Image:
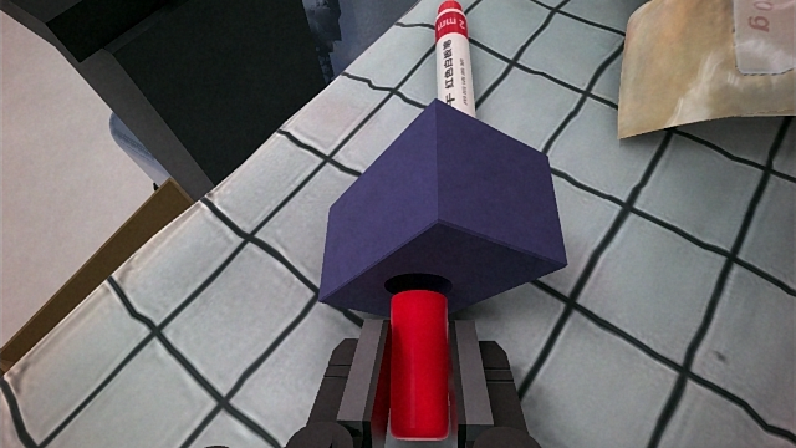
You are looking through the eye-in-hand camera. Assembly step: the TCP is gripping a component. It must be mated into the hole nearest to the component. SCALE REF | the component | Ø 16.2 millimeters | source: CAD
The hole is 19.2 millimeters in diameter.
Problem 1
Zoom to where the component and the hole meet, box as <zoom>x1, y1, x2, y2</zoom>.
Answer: <zoom>280, 198, 530, 448</zoom>
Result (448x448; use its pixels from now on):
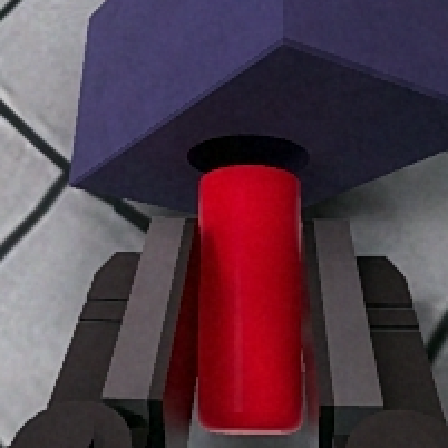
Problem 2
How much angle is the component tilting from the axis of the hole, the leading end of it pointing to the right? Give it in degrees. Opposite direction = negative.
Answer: -0.2
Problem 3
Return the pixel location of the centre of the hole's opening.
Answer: (248, 158)
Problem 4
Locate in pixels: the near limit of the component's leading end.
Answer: (249, 164)
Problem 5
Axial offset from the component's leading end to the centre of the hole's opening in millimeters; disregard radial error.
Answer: 1.3 mm
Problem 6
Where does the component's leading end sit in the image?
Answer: (249, 182)
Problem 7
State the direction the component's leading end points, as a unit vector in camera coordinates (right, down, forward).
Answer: [0.02, -0.87, 0.49]
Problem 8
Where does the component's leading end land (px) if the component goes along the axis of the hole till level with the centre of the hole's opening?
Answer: (249, 174)
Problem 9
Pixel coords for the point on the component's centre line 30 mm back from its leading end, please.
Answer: (249, 380)
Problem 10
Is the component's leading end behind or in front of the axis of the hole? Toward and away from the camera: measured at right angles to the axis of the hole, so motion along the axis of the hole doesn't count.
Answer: Behind
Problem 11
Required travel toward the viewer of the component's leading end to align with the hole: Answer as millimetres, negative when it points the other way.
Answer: 7.1
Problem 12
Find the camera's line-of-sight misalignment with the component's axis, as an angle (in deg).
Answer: 70.3 degrees
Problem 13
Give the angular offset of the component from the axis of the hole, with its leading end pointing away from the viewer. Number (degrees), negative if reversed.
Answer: 0.0
